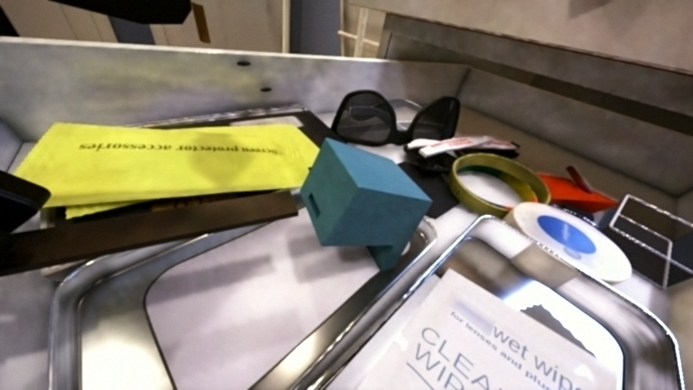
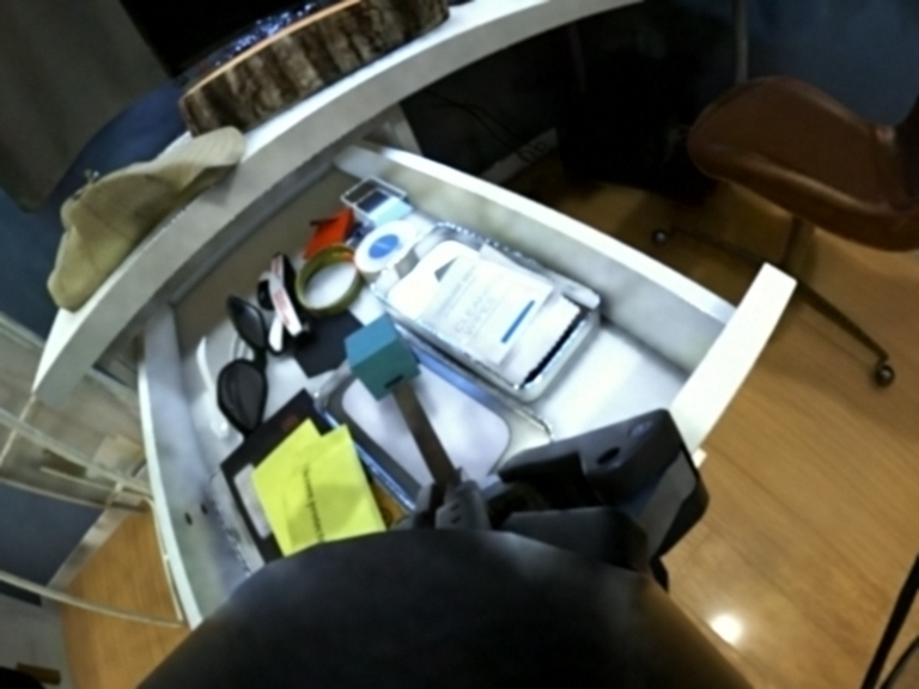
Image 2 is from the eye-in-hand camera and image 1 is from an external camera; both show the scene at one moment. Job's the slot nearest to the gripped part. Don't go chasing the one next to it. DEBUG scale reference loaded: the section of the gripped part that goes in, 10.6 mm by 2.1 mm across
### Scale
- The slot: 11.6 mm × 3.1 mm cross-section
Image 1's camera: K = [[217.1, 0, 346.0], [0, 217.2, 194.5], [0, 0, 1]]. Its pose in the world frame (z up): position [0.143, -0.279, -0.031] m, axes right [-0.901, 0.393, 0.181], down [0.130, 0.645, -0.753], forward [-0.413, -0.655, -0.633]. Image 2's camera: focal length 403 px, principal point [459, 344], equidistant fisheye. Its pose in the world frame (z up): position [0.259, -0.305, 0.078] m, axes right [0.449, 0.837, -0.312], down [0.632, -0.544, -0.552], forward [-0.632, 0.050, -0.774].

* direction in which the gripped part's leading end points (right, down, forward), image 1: [0.92, -0.17, 0.35]
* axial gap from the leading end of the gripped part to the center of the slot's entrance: 9 mm
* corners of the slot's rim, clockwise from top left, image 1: [311, 192], [320, 213], [317, 219], [308, 197]
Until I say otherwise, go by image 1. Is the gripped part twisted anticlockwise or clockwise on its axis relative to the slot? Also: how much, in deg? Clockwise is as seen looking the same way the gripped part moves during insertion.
clockwise, 2 deg
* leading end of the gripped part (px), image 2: [399, 384]
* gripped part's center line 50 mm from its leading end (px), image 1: [97, 239]
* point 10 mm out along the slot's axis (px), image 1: [288, 202]
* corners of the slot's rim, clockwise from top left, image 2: [383, 385], [401, 374], [404, 378], [386, 389]
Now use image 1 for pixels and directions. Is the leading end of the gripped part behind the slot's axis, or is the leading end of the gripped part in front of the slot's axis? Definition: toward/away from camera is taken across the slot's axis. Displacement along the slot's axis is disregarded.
in front
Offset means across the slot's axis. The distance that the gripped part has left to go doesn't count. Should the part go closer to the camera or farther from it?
Farther
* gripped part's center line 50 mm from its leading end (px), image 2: [441, 465]
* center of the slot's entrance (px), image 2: [394, 381]
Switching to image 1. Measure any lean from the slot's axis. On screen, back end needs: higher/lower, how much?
Higher, 17°
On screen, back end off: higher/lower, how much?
Lower, 17°
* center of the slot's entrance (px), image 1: [314, 205]
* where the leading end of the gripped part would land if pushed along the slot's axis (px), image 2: [395, 375]
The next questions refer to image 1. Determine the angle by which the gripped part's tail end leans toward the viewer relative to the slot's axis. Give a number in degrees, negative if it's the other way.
-17
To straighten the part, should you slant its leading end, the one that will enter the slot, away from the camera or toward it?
away
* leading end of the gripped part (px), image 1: [294, 202]
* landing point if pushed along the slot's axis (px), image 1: [319, 205]
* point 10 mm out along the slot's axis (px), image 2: [397, 391]
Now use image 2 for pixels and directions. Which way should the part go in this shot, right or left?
It should go left.
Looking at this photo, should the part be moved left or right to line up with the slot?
It should be moved left.
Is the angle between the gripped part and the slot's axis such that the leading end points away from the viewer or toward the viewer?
toward
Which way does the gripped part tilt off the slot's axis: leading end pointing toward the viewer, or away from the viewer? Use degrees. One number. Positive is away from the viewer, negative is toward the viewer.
-24
